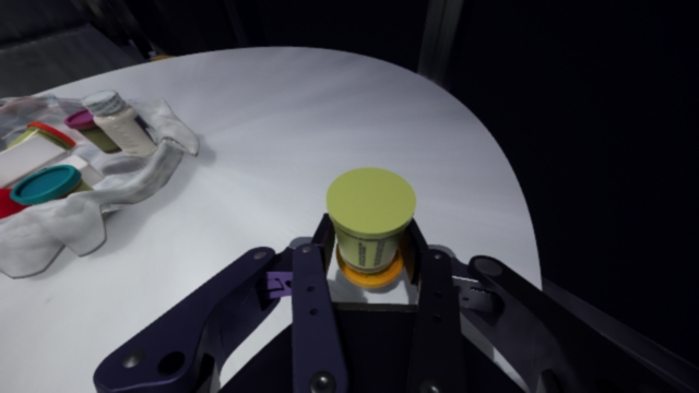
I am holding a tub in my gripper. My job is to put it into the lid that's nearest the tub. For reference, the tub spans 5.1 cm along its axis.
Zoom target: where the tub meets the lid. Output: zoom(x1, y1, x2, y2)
zoom(280, 150, 450, 320)
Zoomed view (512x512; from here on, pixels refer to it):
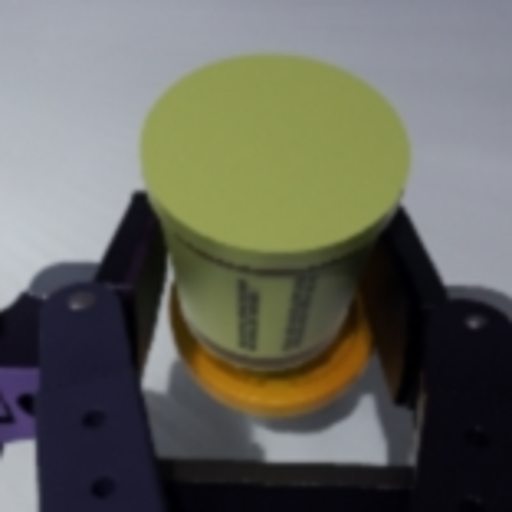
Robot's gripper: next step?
Move the tub 0.0025 m right and 0.0032 m away from the camera. Then push it straight in.
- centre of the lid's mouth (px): (273, 299)
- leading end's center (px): (262, 293)
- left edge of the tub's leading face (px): (180, 288)
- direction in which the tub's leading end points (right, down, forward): [0.03, 0.68, 0.73]
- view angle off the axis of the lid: 28°
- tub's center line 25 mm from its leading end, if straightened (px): (264, 232)
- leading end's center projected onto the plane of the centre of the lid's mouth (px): (262, 310)
